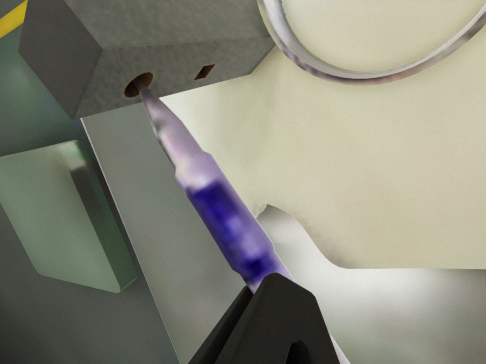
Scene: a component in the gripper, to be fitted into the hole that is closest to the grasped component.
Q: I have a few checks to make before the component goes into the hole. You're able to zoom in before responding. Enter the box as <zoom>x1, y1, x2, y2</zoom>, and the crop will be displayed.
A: <zoom>110, 30, 260, 180</zoom>
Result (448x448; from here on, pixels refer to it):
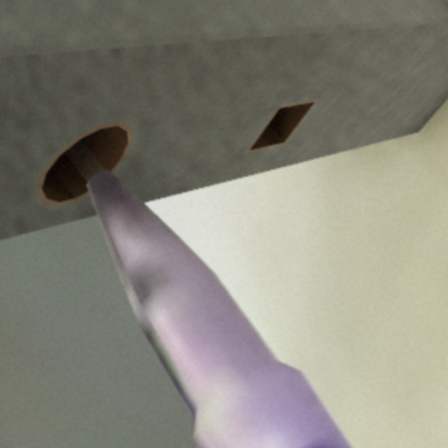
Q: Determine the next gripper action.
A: Tilt the component's rear end 4 degrees right and 5 degrees farther from the camera, pivoting on its leading end. Then push it straight in.
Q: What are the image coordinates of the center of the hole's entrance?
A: [87, 165]
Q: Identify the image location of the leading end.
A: [98, 179]
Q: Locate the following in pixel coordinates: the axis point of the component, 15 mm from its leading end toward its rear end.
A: [184, 307]
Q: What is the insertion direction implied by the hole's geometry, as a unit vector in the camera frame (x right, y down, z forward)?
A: [-0.62, -0.78, 0.01]
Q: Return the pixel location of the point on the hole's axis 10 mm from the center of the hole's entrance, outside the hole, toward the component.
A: [153, 247]
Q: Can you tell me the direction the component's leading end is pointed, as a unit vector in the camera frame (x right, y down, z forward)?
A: [-0.56, -0.82, 0.11]
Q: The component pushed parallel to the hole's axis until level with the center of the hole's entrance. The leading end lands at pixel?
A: [86, 164]
